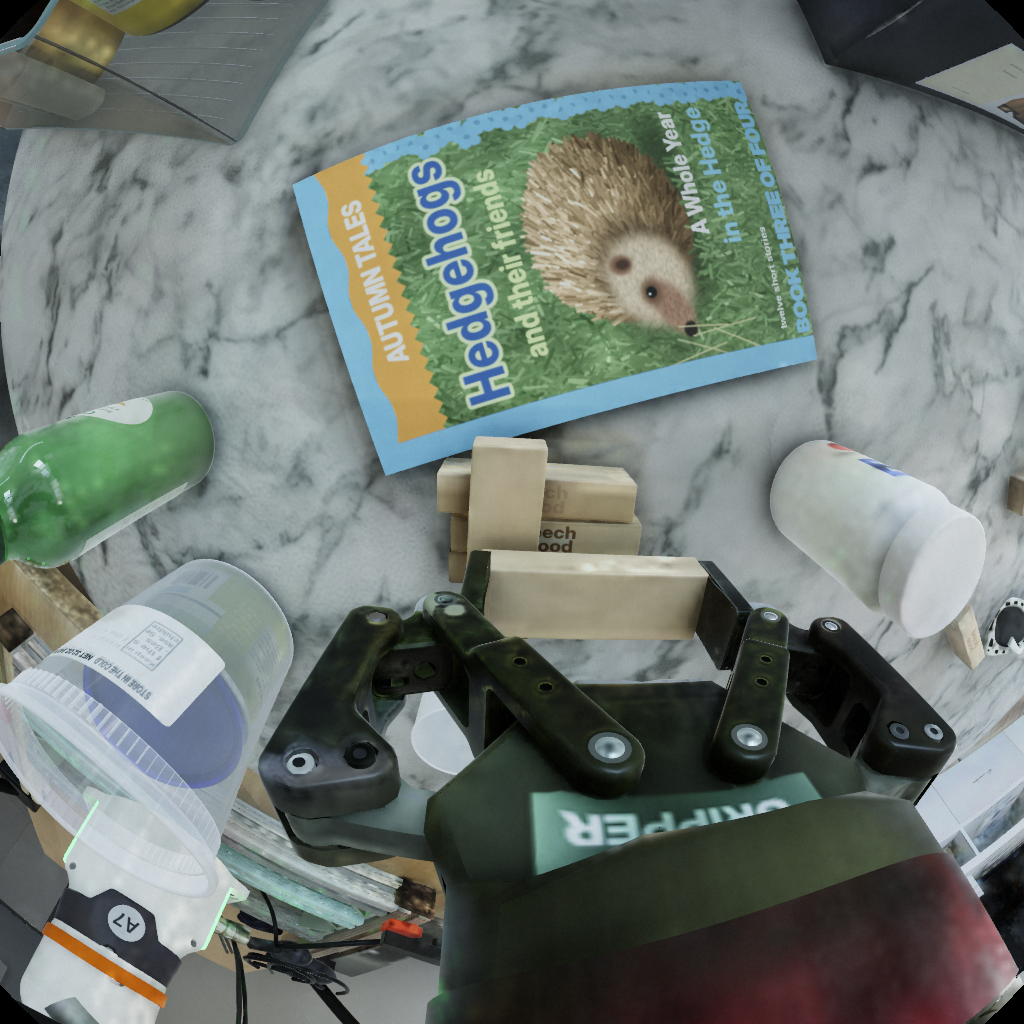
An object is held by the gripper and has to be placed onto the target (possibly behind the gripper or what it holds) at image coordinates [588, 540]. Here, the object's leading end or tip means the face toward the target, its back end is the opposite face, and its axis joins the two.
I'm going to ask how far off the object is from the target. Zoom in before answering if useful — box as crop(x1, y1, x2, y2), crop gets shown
crop(400, 320, 770, 690)
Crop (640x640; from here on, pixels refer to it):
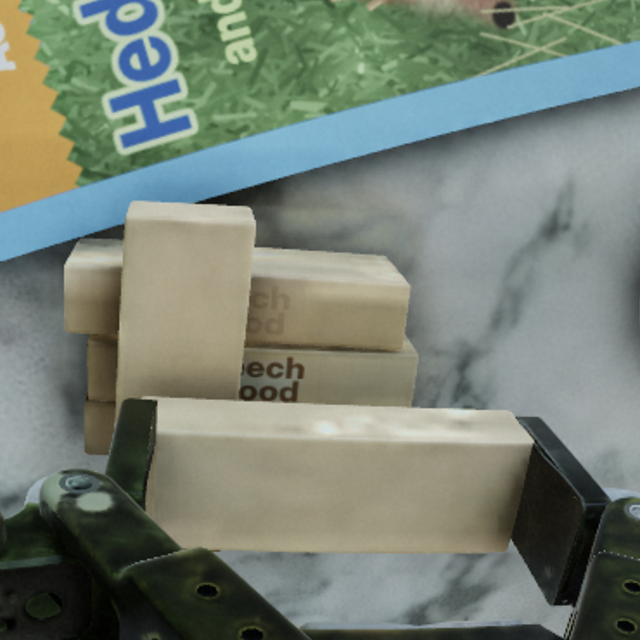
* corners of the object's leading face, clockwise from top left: [139, 394], [511, 409], [487, 514], [137, 506]

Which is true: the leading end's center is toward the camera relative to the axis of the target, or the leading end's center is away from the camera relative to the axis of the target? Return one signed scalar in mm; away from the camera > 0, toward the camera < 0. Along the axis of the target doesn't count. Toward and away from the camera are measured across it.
5.7

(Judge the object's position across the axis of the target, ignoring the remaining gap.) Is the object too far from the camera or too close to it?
Too far from the camera, by 5.7 mm.
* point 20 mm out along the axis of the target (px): [340, 421]
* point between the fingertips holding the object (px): [328, 434]

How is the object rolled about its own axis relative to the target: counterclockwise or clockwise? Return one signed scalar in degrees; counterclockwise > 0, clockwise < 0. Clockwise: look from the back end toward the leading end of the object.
0
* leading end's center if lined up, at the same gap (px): [343, 428]
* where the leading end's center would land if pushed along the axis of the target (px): [311, 410]
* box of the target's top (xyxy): [231, 346, 421, 413]
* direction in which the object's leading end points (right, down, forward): [0.01, -0.33, 0.94]
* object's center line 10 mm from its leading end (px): [332, 484]

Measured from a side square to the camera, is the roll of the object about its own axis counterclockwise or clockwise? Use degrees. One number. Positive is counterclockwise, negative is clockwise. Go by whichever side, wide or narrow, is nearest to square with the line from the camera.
-21
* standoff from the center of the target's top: 23.3 mm
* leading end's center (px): [325, 460]

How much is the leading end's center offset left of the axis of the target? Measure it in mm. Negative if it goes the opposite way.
5.4

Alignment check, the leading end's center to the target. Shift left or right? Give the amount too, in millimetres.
right, 5.4 mm
